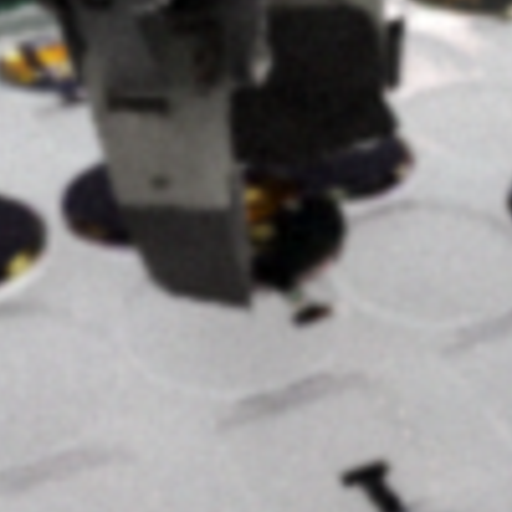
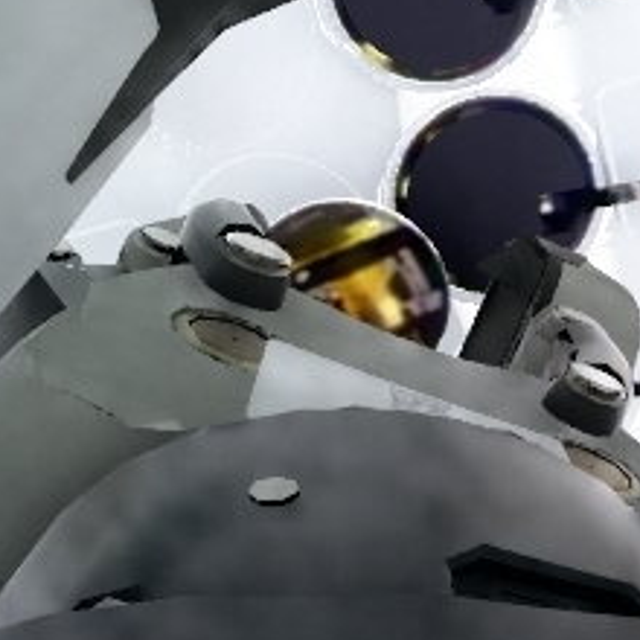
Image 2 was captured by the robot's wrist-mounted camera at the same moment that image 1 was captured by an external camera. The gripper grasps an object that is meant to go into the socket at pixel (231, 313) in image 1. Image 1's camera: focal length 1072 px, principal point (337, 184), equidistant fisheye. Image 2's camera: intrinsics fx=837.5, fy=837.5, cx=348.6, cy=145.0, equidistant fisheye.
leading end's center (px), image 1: (244, 233)
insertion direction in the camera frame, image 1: [-0.03, 0.85, 0.52]
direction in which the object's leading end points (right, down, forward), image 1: [-0.06, 0.84, 0.54]
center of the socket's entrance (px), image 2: (275, 259)
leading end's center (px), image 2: (345, 297)
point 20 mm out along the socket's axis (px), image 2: (259, 292)
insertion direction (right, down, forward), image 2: [0.08, -0.21, 0.97]
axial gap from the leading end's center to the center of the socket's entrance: 9 mm
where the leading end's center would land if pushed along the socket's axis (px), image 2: (348, 282)
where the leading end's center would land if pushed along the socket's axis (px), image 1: (245, 266)
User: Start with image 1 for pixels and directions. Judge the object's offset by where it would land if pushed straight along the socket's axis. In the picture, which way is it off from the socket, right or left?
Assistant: right
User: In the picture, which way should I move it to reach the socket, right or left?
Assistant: left
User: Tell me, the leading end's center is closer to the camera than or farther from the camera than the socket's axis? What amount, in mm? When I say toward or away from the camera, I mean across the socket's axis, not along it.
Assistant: farther, 17 mm
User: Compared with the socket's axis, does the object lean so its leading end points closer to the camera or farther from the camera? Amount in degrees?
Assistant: farther, 1°
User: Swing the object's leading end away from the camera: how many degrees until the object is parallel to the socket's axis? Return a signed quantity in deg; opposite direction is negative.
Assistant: -1
